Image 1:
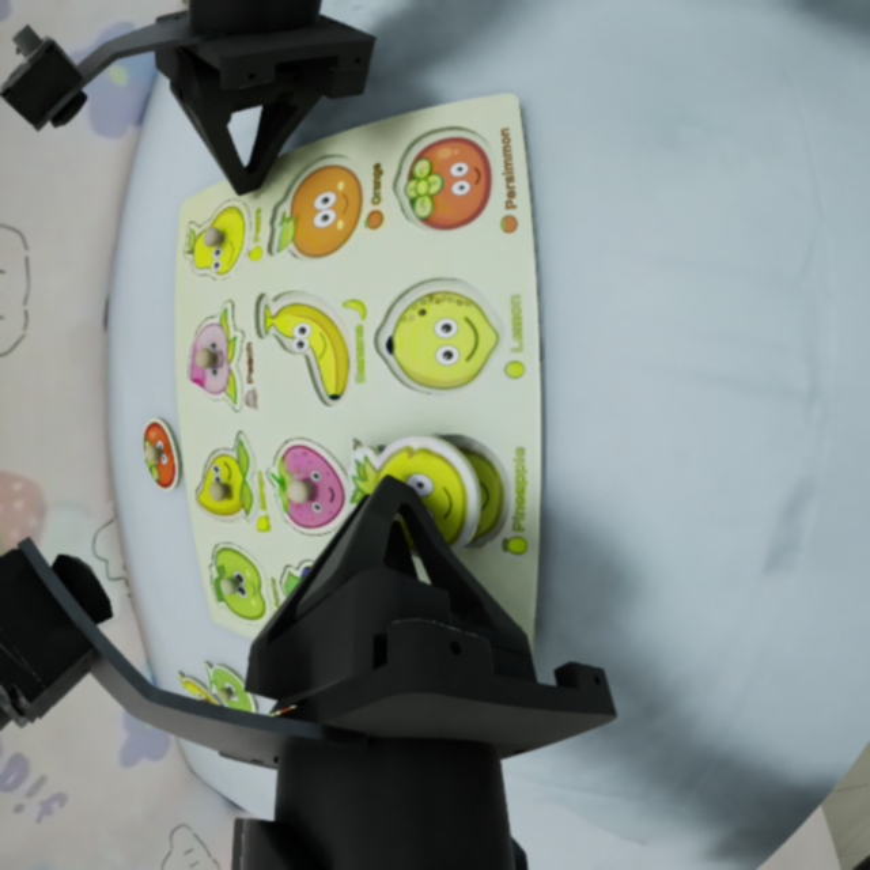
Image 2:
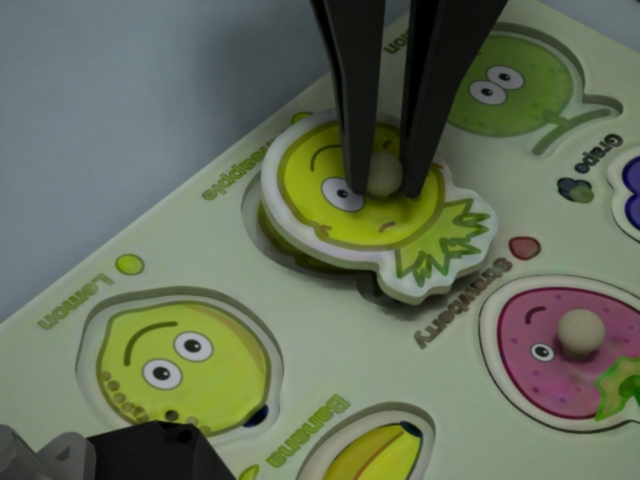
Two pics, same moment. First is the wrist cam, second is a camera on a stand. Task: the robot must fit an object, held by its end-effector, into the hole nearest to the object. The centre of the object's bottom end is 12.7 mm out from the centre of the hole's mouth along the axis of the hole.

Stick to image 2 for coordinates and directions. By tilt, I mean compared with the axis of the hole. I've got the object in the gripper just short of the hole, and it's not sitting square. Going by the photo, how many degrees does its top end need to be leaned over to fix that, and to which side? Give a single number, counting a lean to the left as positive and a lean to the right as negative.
6°

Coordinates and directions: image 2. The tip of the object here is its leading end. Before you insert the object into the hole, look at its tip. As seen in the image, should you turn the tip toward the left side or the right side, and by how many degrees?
The right side, 6 degrees

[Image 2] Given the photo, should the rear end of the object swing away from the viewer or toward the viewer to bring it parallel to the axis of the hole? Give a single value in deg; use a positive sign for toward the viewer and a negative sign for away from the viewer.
-6

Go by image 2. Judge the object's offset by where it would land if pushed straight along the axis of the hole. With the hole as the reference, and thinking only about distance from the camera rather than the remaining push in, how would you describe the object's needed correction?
Further from the camera

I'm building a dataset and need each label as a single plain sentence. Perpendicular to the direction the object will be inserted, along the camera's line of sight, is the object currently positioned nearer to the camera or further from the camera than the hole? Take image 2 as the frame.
It is positioned nearer to the camera.

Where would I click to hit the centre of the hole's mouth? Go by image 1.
(436,494)

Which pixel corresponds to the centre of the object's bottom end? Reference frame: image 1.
(409,496)

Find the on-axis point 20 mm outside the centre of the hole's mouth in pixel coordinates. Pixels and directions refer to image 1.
(419,507)

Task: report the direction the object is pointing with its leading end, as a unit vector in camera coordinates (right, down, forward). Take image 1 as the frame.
[0.49, -0.10, 0.87]

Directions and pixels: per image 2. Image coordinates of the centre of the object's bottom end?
(377,204)

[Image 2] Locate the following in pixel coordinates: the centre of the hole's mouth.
(357,220)

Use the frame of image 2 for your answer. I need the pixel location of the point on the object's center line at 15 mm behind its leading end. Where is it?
(386,170)

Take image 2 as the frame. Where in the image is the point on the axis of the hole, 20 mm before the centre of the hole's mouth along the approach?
(361,169)

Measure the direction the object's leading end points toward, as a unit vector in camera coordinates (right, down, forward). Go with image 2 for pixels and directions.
[-0.13, 0.58, 0.80]

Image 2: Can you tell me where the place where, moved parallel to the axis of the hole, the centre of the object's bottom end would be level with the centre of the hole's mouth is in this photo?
(373,237)

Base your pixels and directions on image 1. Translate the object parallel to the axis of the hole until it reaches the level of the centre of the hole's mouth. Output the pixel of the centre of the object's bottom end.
(421,489)

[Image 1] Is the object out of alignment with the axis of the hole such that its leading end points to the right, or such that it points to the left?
right

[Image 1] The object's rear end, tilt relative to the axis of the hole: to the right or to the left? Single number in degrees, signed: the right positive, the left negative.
-8
